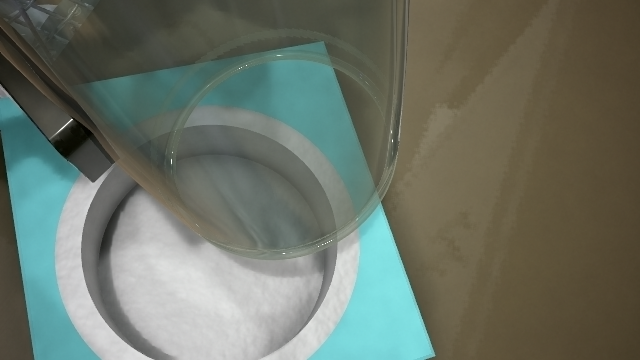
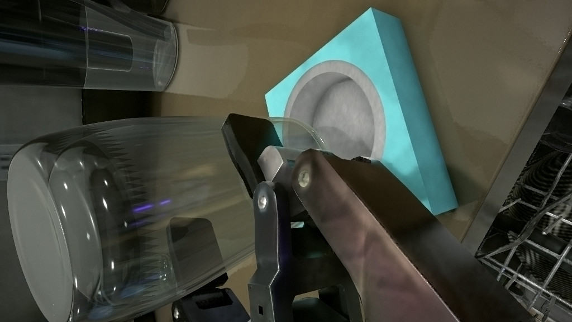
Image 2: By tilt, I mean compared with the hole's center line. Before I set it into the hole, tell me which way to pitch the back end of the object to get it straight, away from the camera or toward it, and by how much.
Away from the camera by 16.0°
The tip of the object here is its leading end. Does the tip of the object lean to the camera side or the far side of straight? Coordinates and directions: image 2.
It leans to the far side, by 16.0°.
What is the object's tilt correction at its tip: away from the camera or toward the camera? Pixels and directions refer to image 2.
The tip needs 16.0° toward the camera.
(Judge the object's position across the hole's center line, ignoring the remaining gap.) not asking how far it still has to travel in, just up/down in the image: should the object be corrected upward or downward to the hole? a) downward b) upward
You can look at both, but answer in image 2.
b
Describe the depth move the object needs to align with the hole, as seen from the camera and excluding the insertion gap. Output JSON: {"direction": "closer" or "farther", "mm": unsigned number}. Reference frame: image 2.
{"direction": "closer", "mm": 17.9}
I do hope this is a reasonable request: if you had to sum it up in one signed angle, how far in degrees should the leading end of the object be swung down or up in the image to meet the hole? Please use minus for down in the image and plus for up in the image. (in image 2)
-4.9°
